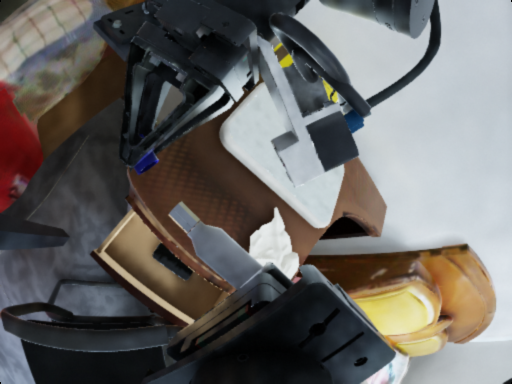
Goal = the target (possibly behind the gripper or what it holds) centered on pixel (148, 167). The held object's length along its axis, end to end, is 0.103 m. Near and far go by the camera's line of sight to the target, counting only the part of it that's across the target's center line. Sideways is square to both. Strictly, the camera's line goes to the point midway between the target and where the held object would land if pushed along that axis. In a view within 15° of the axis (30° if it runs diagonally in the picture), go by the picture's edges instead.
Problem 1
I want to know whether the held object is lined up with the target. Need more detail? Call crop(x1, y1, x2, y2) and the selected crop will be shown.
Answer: crop(100, 130, 230, 260)
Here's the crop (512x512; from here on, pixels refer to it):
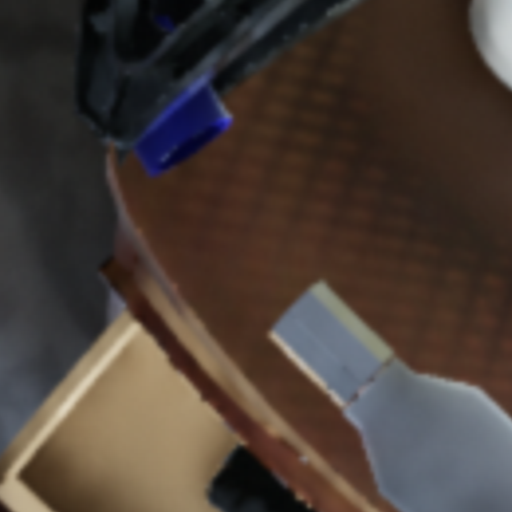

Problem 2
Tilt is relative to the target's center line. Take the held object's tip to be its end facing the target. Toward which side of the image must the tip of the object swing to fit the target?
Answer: Right

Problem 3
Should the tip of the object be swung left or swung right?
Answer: It should be swung right.

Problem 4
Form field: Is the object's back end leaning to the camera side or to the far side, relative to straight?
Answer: The back end leans 10° to the camera side.

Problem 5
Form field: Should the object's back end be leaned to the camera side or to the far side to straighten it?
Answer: The back end should be leaned 10° to the far side.

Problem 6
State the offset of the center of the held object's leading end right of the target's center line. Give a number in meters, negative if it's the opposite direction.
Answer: -0.0002

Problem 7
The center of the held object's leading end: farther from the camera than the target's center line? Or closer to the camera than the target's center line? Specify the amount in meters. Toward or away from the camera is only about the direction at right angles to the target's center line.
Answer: Can't tell exactly from this view: probably between 0.0070 m closer and 0.0120 m farther. I'd look again from closer, or from another side.
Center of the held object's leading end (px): [295, 308]
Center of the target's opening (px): [189, 147]
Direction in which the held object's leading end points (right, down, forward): [-0.71, -0.70, -0.10]
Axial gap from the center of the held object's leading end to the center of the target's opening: 0.0342 m
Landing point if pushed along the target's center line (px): [189, 147]
